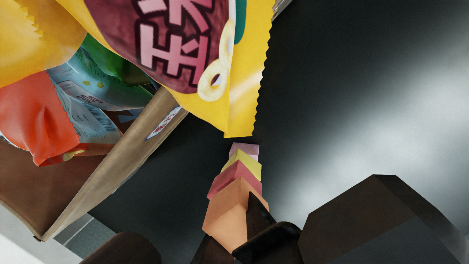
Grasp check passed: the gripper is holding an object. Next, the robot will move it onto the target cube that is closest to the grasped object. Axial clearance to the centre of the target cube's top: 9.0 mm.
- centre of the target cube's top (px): (233, 201)
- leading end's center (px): (238, 200)
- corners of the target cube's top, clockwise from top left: (205, 197), (233, 176), (261, 205), (232, 223)
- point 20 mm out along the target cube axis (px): (229, 216)
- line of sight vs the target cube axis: 38 deg
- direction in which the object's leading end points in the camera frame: [0.06, -0.32, 0.95]
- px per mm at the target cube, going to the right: 1.1
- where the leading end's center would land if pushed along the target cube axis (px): (240, 194)
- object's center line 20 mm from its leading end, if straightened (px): (235, 217)
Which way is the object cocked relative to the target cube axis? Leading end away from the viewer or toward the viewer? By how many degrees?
1 deg away
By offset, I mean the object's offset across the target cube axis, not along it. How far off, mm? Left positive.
-4.8 mm
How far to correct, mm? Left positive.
4.8 mm
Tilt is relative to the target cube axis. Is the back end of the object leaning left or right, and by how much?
Right, 4°
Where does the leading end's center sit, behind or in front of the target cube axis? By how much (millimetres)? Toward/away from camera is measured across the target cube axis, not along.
8.6 mm in front
